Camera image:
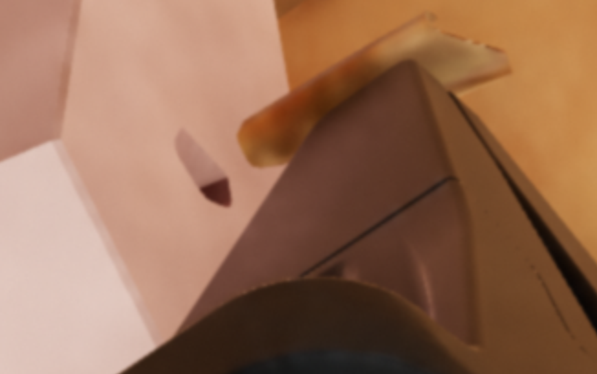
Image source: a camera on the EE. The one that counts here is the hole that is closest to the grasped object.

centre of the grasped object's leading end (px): (244, 146)
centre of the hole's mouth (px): (203, 172)
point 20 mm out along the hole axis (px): (409, 89)
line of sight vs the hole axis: 64°
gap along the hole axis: 4.4 mm
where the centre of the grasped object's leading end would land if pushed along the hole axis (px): (199, 164)
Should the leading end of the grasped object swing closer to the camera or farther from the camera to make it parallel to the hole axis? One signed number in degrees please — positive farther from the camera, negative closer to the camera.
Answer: 5
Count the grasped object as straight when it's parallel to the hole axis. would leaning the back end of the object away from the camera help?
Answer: no
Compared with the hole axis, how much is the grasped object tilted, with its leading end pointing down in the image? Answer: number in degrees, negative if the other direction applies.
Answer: 1
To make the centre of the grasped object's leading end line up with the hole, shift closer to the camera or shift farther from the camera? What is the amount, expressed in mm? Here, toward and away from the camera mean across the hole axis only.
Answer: farther, 0.1 mm
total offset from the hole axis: 0.8 mm
